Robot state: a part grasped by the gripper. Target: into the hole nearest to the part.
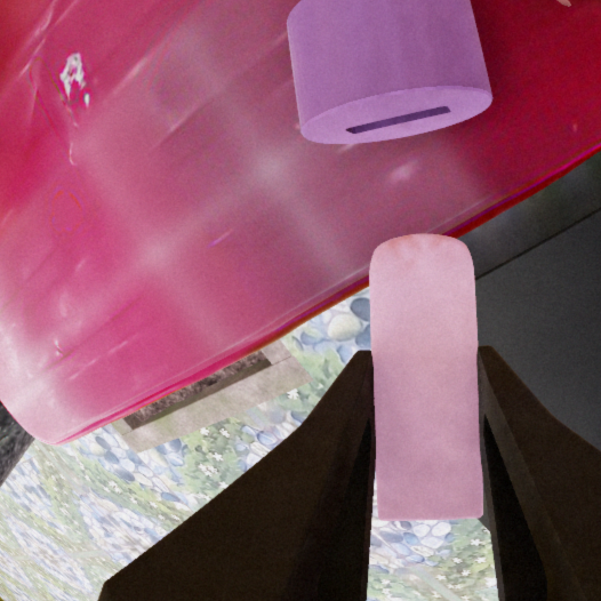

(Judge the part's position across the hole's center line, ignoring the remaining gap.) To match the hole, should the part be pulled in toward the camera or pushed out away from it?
Pulled in
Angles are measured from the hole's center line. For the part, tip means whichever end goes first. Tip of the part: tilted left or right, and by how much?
Right by 8°
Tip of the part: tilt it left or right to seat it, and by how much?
Left by 8°
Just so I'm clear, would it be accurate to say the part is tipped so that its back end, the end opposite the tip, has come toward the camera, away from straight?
Yes
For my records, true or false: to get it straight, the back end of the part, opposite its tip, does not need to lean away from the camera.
False
